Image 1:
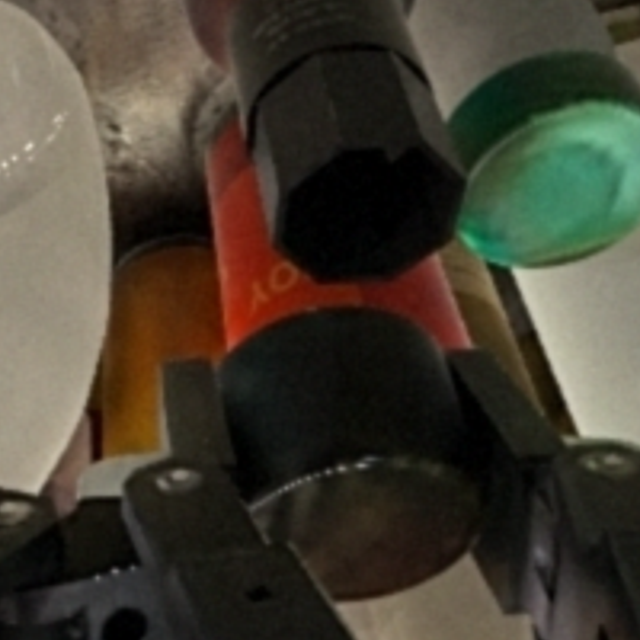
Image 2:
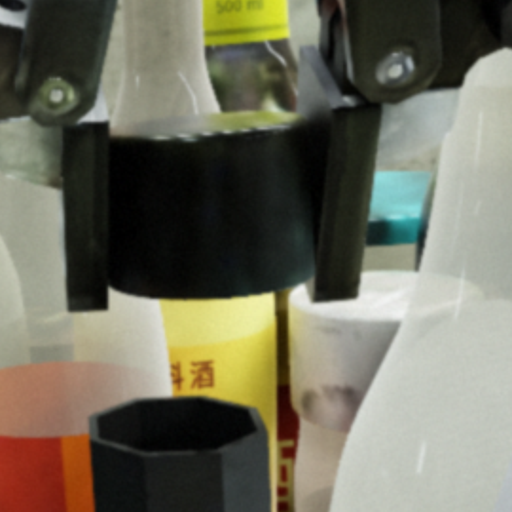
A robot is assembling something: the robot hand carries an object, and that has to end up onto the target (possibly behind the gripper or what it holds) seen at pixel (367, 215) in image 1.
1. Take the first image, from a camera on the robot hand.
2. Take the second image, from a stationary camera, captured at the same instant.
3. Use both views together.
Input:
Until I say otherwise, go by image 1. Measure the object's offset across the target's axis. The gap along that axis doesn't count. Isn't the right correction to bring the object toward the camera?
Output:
Yes
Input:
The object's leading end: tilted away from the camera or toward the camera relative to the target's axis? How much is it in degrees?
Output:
0°
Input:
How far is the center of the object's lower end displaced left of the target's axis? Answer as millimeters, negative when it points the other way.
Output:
+12.0
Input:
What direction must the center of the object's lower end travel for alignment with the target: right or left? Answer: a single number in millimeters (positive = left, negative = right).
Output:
-12.0
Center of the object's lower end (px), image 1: (323, 389)
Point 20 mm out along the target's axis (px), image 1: (395, 312)
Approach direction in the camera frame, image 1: [-0.04, -0.73, 0.68]
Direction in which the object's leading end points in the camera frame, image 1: [-0.04, -0.74, 0.68]
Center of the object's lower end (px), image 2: (208, 276)
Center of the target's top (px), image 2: (175, 423)
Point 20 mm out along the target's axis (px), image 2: (167, 301)
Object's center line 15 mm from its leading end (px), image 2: (203, 186)
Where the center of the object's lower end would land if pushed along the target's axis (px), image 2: (214, 391)
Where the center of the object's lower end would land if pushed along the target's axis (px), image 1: (302, 292)
